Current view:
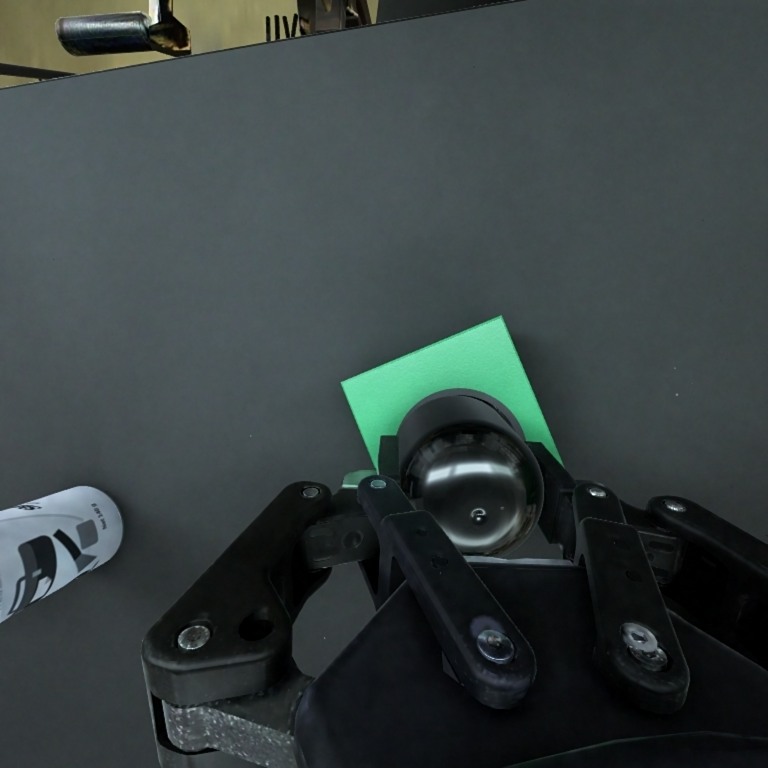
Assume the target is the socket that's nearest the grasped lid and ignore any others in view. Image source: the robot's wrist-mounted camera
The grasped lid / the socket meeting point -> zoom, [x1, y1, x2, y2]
[350, 320, 590, 560]
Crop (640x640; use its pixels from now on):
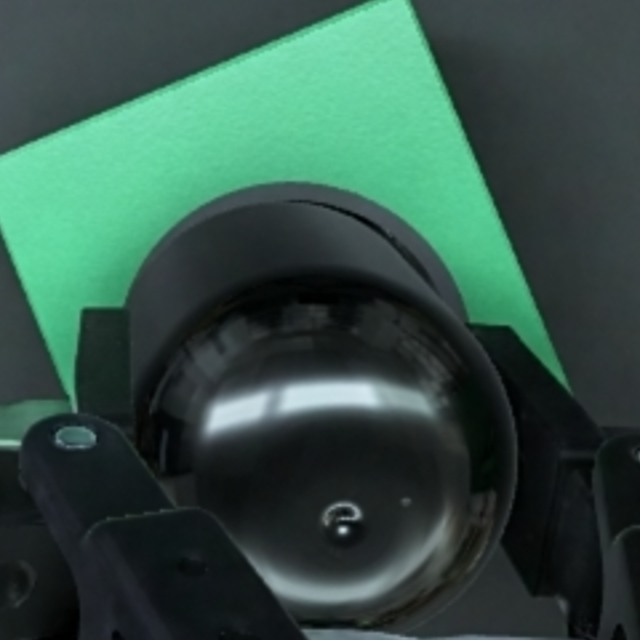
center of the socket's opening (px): (291, 356)
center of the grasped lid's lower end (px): (273, 355)
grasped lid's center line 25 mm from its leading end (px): (301, 422)
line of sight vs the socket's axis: 12°
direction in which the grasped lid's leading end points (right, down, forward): [0.01, -0.21, 0.98]

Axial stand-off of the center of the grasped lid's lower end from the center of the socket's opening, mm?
Hard to tell from nearly end-on: about 0 to 11 mm. A side view would settle it.
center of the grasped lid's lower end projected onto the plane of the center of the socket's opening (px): (272, 348)
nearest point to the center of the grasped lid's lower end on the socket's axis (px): (292, 364)

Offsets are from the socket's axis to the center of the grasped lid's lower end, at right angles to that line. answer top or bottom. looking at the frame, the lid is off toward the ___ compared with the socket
top

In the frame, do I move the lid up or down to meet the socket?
down

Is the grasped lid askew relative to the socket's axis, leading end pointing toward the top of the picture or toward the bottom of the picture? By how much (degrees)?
10° up

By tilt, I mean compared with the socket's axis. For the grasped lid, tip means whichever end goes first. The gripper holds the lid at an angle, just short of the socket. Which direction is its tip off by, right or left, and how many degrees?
Left, 8 degrees

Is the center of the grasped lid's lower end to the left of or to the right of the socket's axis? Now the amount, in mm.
3.1 mm left

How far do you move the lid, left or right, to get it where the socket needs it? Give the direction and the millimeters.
3.1 mm right
